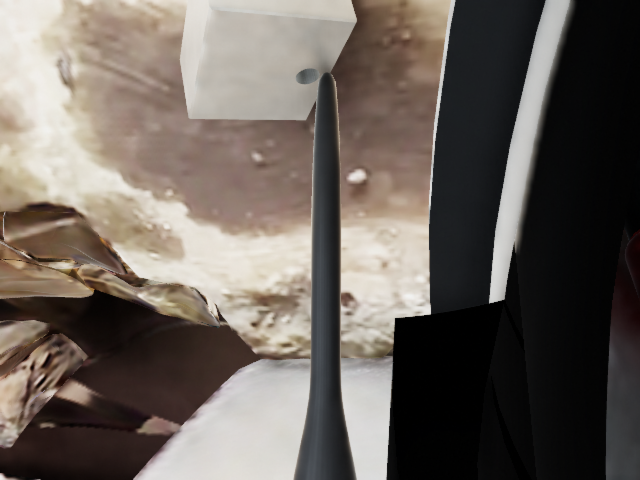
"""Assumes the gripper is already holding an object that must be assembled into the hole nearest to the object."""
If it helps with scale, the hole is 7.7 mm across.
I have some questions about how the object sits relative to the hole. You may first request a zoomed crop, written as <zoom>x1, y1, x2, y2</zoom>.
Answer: <zoom>270, 20, 390, 140</zoom>
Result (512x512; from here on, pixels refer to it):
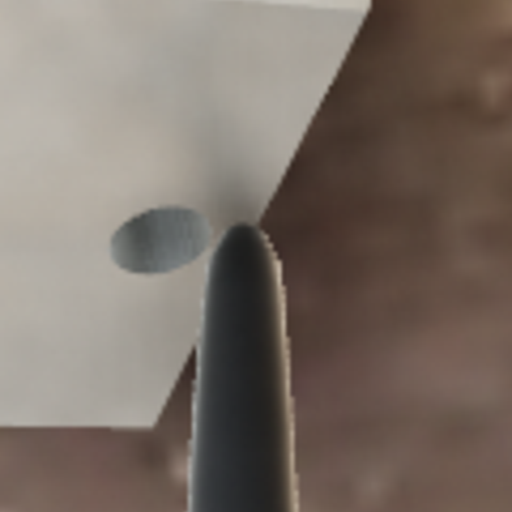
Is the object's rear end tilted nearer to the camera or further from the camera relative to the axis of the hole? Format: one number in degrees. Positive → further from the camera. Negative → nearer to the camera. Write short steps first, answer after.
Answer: If it were straight, the object would be seen about 54° from end-on
It's seen about 43° from end-on
Its rear end leans 54 - 43 = 11° nearer to the camera, so its leading end points further from the camera
Final answer: -11
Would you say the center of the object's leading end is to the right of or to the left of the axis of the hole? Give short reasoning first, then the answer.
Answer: Leading end at [243, 241], hole at [160, 241]
Gap along the axis ≈ 0.9 mm
Pushed straight in, it lands at [240, 231]
Its miss has a component of 80.5 px to the right
Scale that way ≈ 13.54 px/mm
Offset = 80.5 / 13.54 = 5.9 mm
Final answer: right
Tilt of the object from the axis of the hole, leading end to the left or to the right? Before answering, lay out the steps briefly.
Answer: Leading end at [243, 241]
20 mm back along its center line: [242, 447]
If it were straight, that would be at [303, 471]
The difference has a component of 53.5 px to the left
At about 14.23 px/mm, that's 53.5 / 14.23 = 3.8 mm
Its rear end leans asin(3.8 / 20) = 11° that way, so its leading end points to the right
Final answer: right
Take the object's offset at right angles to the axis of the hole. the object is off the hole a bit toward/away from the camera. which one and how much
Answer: away, 1.4 mm
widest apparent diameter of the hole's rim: 105 px
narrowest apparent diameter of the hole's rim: 64 px
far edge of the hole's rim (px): [168, 271]
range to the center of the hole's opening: 17.3 cm
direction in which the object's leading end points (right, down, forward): [0.01, -0.87, 0.49]
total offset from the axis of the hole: 6.1 mm
